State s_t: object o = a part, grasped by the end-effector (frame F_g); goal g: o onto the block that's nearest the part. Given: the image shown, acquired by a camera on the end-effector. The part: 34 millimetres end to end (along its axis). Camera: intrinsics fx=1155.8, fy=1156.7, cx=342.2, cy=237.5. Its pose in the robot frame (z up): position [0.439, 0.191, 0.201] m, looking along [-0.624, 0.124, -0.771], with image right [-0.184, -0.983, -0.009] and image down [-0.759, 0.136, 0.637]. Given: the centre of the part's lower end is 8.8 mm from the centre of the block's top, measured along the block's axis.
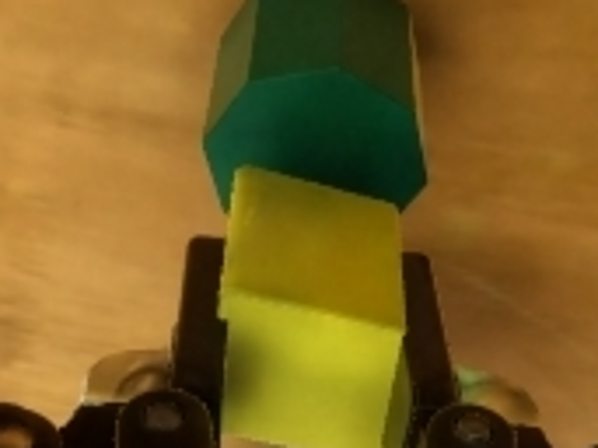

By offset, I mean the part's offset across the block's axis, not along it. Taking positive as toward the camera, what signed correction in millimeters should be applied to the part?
+11.8 mm
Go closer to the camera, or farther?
Closer.
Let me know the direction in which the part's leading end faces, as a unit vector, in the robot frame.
[-0.06, 0.03, -1.00]
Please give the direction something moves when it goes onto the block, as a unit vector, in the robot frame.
[0.00, 0.00, -1.00]
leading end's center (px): x=310, y=249
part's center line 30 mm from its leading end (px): x=308, y=366
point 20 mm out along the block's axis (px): x=312, y=238
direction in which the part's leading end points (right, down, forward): [-0.01, -0.59, 0.81]
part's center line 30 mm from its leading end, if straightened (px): x=304, y=375
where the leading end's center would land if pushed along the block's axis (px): x=312, y=218
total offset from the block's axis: 11.8 mm
